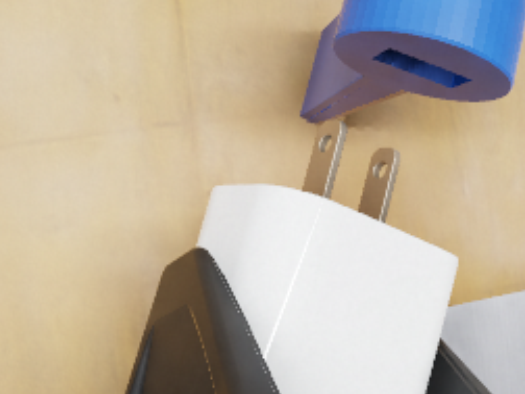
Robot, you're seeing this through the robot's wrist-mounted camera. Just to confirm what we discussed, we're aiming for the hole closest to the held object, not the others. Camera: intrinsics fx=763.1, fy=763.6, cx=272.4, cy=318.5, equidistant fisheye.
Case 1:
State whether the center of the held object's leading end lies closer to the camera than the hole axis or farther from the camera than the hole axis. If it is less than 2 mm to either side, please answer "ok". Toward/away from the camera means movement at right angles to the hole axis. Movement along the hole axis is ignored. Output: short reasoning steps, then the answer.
Leading end at [362, 135], hole at [421, 68]
Gap along the axis ≈ 14.1 mm
Pushed straight in, it lands at [381, 59]
Its miss has a component of 0.9 px farther from the camera
Scale that way ≈ 1.81 px/mm
Offset = 0.9 / 1.81 = 0.5 mm
Final answer: ok
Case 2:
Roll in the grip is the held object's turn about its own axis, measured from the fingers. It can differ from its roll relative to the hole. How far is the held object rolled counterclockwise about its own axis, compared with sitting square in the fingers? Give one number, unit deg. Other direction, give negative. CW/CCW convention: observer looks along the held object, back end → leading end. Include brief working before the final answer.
Across its leading end, its midline runs from [331, 119] to [391, 150]
Square in the fingers, that would run from [329, 119] to [393, 149]
So it's rolled about 6° clockwise
Final answer: -6
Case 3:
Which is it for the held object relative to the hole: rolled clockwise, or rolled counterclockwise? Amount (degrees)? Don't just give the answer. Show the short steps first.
Across its leading end, its midline runs from [331, 119] to [391, 150]
Matched to the hole, that would run from [324, 121] to [399, 148]
So it's rolled about 21° clockwise
Final answer: Clockwise, 21 degrees
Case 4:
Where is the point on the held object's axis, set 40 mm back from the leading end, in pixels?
[302, 364]
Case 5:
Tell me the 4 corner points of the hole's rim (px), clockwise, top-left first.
[371, 58], [389, 48], [472, 80], [451, 88]
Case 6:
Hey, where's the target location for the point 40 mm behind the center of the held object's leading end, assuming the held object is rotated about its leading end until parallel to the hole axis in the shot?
[304, 363]
